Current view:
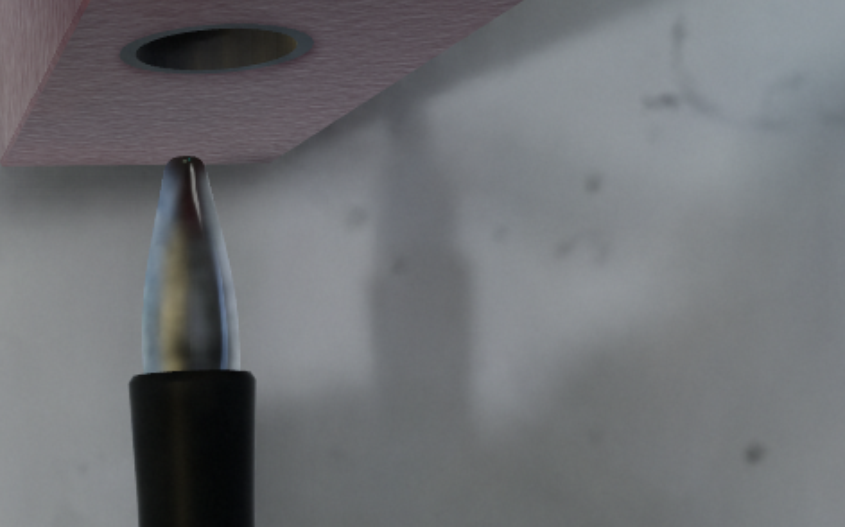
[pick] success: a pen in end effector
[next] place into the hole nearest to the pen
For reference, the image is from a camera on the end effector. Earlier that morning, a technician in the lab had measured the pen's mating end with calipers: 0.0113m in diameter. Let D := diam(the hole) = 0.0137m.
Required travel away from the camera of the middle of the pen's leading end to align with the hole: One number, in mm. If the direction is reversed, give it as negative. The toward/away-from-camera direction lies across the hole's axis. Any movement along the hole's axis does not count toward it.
-4
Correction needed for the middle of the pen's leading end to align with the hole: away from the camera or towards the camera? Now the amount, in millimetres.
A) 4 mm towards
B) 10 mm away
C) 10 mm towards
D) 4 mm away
A
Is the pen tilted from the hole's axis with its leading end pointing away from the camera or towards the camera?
away
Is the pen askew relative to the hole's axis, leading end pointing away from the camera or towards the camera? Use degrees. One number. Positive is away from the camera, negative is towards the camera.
3
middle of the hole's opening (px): (215, 50)
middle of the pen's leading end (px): (184, 159)
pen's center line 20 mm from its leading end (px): (193, 384)
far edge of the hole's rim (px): (215, 69)
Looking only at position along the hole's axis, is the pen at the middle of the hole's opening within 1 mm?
no
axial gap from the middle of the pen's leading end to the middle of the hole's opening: 8 mm
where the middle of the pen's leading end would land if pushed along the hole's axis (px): (181, 63)
